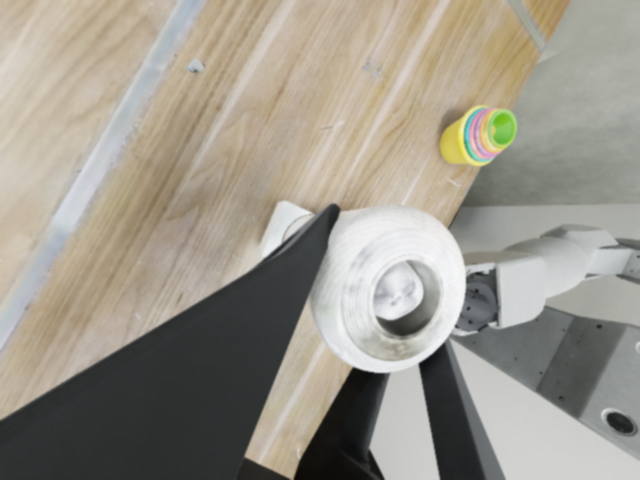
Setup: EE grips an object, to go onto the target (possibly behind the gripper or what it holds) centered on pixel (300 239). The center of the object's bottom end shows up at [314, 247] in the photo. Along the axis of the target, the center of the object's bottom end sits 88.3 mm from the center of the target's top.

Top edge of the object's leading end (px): [314, 213]
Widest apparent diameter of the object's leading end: 66 px
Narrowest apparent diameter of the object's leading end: 63 px
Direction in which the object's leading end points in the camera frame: [-0.26, -0.10, 0.96]
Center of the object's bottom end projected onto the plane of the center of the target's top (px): [292, 234]
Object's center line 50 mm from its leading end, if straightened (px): [342, 263]
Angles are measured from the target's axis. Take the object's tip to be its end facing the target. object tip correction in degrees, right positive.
-2.8
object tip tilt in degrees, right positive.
2.8
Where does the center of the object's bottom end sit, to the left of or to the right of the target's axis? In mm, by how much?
Left, 9.3 mm
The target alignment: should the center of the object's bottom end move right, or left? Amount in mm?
Right, 9.3 mm
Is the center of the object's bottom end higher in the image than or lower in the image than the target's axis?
Higher
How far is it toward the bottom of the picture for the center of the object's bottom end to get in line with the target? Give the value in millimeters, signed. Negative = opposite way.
6.4
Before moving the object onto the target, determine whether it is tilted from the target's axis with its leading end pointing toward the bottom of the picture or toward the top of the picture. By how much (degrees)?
Down, 2.2°
